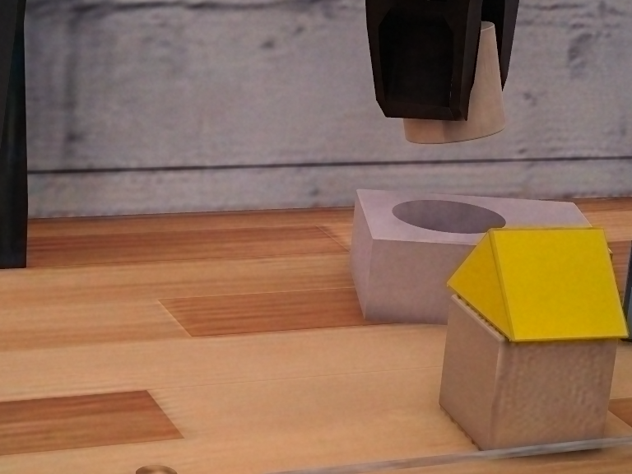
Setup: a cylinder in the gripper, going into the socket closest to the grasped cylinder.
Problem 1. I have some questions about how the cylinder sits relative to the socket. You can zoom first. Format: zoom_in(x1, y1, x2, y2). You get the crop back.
zoom_in(360, 90, 550, 280)
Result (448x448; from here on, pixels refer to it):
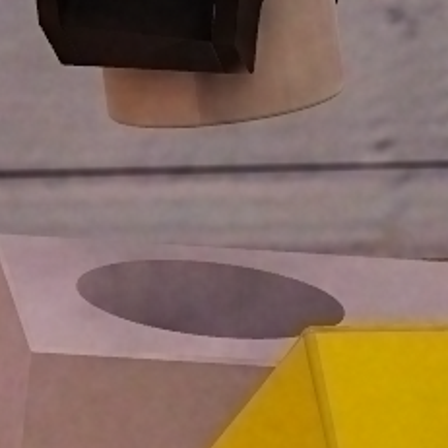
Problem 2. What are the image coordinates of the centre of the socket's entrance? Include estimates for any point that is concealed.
(210, 298)
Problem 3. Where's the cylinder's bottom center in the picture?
(226, 102)
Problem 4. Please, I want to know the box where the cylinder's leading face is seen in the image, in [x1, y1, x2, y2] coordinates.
[108, 76, 344, 129]
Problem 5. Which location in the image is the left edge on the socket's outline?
(76, 283)
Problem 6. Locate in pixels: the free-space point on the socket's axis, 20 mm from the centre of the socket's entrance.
(228, 138)
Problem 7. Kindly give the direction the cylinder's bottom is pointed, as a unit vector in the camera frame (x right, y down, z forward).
[0.14, 0.96, 0.24]
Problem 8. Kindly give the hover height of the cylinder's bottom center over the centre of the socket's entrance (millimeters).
24.1
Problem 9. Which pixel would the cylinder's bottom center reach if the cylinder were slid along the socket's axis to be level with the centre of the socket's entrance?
(204, 295)
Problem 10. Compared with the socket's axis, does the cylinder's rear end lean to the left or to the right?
Left
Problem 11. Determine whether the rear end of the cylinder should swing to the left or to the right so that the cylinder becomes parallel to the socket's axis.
Right
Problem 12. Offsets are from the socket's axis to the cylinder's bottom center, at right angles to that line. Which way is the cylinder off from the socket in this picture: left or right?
left
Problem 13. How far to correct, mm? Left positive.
-0.7 mm
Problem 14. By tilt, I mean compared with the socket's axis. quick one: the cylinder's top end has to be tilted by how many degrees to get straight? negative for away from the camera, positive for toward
+2°
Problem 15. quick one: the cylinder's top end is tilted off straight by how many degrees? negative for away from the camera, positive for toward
-2°
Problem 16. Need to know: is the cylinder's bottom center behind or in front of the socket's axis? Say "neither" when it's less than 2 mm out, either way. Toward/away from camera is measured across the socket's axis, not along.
neither
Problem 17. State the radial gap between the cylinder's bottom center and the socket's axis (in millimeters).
1.1
